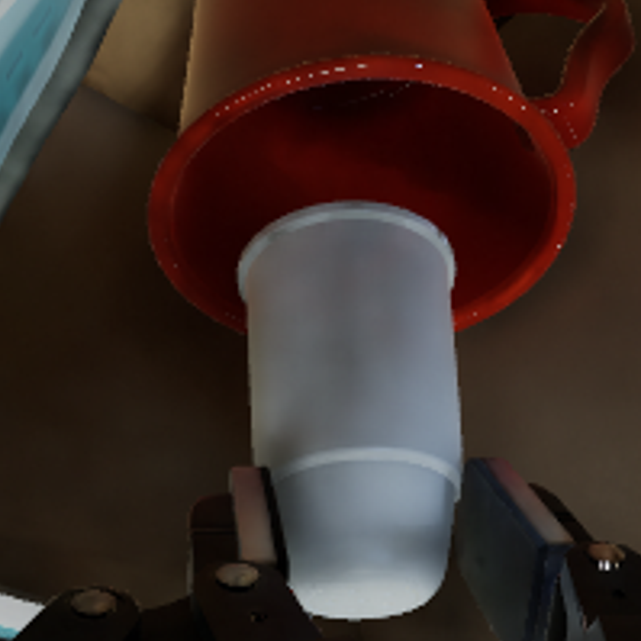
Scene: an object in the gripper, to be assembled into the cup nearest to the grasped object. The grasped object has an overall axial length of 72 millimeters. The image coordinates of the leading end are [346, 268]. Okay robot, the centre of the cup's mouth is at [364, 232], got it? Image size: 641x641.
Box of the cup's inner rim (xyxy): [166, 80, 558, 345]
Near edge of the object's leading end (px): [337, 196]
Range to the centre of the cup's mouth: 20.3 cm
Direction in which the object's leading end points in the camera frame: [0.07, -0.82, 0.58]
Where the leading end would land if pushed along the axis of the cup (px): [344, 252]
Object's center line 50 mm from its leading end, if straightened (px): [361, 484]
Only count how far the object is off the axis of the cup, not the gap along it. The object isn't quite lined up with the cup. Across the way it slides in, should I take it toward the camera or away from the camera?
toward
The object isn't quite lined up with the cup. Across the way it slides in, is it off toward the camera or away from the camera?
away
